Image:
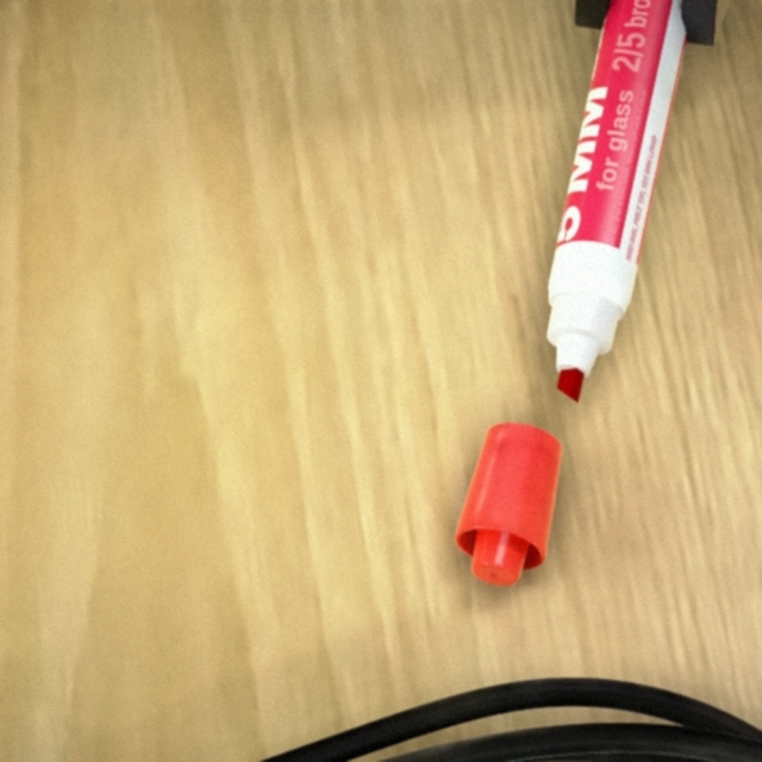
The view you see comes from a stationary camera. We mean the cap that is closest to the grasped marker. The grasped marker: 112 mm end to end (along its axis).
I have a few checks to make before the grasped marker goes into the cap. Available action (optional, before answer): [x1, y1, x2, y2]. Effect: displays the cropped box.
[440, 230, 710, 500]
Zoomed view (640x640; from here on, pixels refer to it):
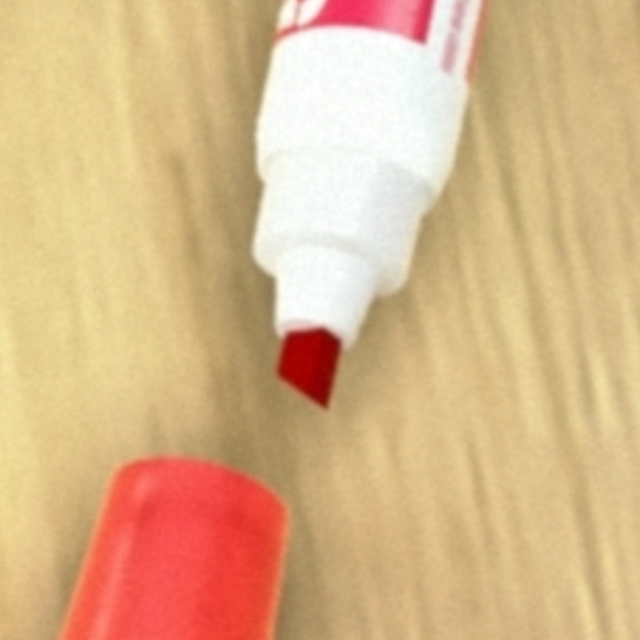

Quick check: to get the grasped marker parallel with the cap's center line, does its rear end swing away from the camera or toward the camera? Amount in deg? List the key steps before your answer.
Leading end at (306, 406)
30 mm back along its center line: (376, 81)
If it were straight, that would be at (376, 91)
The difference has a component of 9.8 px toward the camera
At about 5.81 px/mm, that's 9.8 / 5.81 = 1.7 mm
Its rear end leans asin(1.7 / 30) = 3° that way, so its leading end points away from the camera
Final answer: 3° away

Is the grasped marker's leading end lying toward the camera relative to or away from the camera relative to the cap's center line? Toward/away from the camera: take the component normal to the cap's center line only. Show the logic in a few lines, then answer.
Leading end at (306, 406), cap at (200, 499)
Gap along the axis ≈ 6.4 mm
Pushed straight in, it lands at (290, 476)
Its miss has a component of 42.3 px toward the camera
Scale that way ≈ 5.08 px/mm
Offset = 42.3 / 5.08 = 8.3 mm
Final answer: toward
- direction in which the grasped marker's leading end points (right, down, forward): [-0.22, 0.90, -0.37]
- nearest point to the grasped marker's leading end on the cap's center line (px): (216, 430)
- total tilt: 3°
